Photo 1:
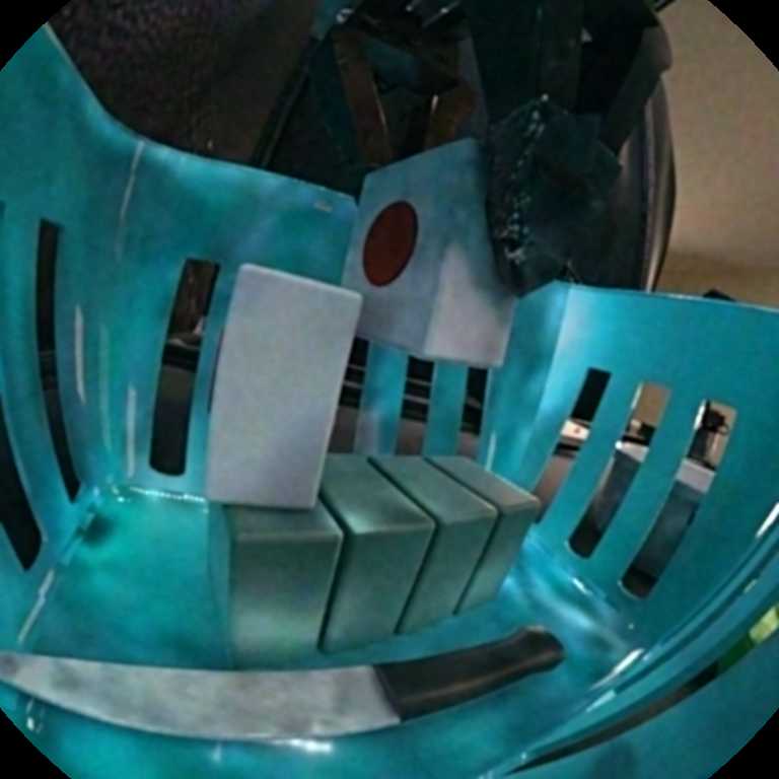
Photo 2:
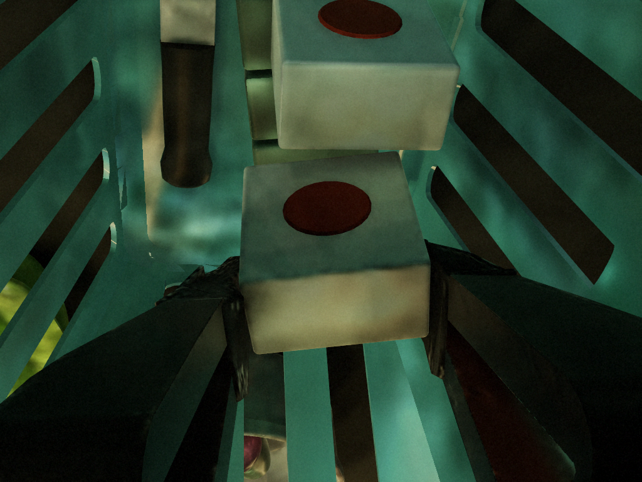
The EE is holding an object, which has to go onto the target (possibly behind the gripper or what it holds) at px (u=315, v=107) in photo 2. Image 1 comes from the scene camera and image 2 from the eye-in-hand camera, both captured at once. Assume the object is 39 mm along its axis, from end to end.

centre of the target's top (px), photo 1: (358, 483)
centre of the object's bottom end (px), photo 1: (408, 346)
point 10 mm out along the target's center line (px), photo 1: (368, 443)
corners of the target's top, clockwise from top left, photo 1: (294, 450), (360, 453), (439, 522), (354, 532)
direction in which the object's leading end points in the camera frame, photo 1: [-0.20, 0.96, 0.21]
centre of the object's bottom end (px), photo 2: (324, 193)
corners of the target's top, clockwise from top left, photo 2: (243, 78), (383, 68), (380, 133), (250, 143)
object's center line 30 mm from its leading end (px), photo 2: (334, 279)
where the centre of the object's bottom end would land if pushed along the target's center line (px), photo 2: (312, 117)
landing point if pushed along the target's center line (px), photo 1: (371, 485)
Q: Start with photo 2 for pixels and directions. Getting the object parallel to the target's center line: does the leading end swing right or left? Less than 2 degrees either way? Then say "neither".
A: neither
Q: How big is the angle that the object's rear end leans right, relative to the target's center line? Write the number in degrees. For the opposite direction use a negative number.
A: -1
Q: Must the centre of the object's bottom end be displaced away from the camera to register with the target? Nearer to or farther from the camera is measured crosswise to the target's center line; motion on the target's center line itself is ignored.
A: no
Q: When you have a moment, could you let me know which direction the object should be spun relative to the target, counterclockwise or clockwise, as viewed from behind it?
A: Clockwise
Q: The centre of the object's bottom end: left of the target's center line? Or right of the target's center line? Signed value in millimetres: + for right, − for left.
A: -1
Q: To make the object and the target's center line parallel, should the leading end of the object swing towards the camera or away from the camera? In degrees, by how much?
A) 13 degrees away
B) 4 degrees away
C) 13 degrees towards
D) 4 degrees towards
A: D
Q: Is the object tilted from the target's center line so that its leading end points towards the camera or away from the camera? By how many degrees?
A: away, 4 degrees
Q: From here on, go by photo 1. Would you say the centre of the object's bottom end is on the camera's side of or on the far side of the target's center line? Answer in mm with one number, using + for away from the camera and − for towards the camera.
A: +1
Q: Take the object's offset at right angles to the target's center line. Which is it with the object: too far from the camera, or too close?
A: Too far from the camera, 1 mm.
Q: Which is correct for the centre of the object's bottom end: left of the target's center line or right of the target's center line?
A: right
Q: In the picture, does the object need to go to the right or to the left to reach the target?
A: It needs to go to the left.
